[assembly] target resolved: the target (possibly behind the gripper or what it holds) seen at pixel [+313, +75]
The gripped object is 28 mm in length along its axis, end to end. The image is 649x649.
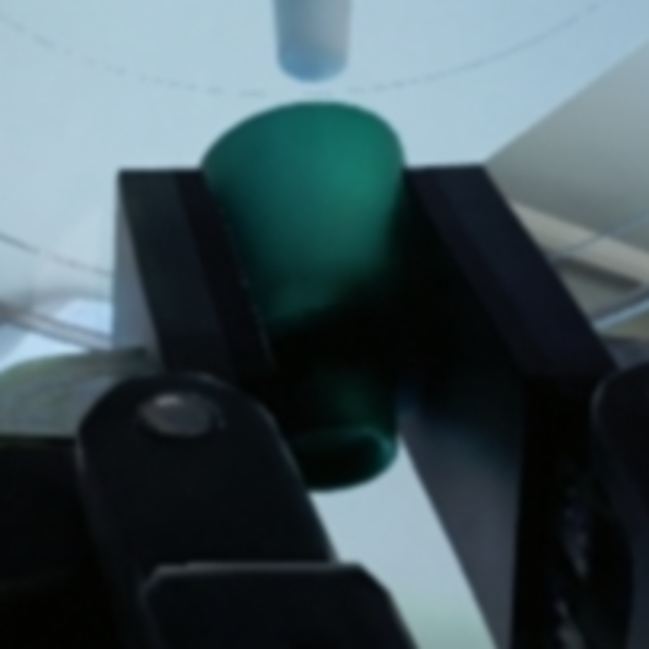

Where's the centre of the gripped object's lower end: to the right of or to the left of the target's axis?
Left
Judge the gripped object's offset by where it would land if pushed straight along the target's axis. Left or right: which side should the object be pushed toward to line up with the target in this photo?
right
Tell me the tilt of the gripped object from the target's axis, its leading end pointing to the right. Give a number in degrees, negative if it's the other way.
-4.2
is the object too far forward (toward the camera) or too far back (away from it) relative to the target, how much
too far back, 1 mm
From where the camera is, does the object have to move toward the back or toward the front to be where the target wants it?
front
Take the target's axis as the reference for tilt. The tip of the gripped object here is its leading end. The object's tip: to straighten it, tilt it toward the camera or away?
Toward, by 4.4°.
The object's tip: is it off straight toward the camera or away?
Away, by 4.4°.
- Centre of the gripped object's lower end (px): (296, 164)
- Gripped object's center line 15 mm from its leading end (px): (314, 316)
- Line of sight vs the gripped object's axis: 52.3°
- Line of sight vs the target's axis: 54.2°
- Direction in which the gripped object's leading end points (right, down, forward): [0.01, -0.73, 0.69]
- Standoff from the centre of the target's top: 8 mm
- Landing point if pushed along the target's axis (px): (294, 82)
